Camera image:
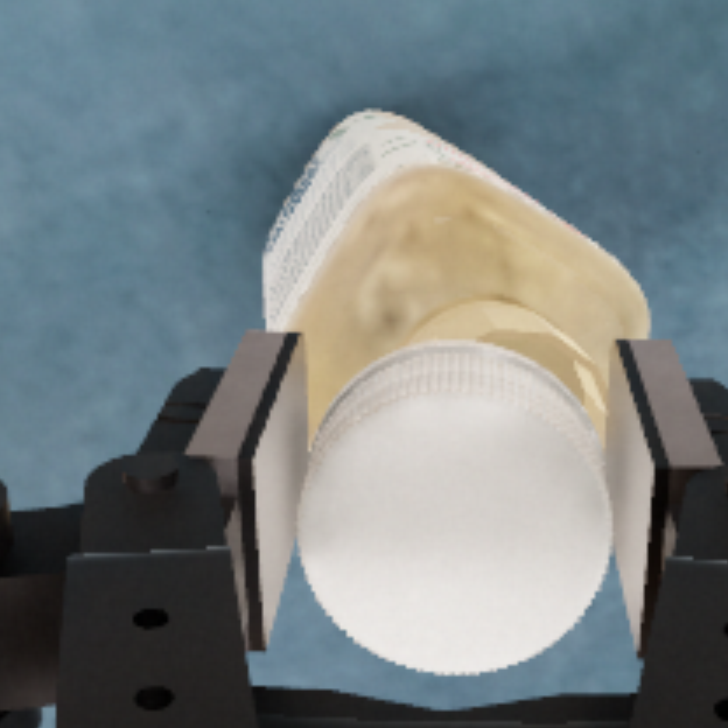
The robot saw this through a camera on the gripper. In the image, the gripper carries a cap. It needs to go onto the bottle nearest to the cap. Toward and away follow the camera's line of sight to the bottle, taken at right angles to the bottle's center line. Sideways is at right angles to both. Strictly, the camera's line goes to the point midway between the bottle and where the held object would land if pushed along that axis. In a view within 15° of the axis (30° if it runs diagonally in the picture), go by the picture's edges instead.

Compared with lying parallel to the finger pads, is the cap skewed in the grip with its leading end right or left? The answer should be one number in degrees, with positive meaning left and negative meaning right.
0
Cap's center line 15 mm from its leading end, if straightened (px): [475, 526]
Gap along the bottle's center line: 0.0239 m
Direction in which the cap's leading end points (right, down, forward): [-0.05, -0.12, 0.99]
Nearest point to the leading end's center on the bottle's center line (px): [547, 491]
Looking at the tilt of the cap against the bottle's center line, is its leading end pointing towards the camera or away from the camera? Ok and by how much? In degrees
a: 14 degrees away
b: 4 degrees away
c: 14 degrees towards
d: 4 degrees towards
b
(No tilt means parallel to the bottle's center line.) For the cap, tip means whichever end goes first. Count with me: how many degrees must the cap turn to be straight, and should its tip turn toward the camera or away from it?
4 degrees, toward the camera.
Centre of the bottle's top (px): [511, 434]
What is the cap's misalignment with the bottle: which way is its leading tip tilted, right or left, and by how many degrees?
Right, 8 degrees
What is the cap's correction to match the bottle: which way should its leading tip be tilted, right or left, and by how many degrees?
Left, 8 degrees
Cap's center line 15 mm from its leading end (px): [454, 527]
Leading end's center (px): [456, 483]
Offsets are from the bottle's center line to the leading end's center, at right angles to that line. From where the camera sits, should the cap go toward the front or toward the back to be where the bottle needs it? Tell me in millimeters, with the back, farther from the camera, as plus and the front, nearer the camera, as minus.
+7.0 mm
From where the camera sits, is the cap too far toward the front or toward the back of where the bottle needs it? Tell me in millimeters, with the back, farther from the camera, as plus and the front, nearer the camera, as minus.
-7.0 mm
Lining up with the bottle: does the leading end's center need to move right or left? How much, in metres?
Right, 0.0097 m
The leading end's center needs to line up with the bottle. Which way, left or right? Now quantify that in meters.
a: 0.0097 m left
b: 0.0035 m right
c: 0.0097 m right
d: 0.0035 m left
c
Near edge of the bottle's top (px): [461, 341]
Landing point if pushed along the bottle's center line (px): [430, 426]
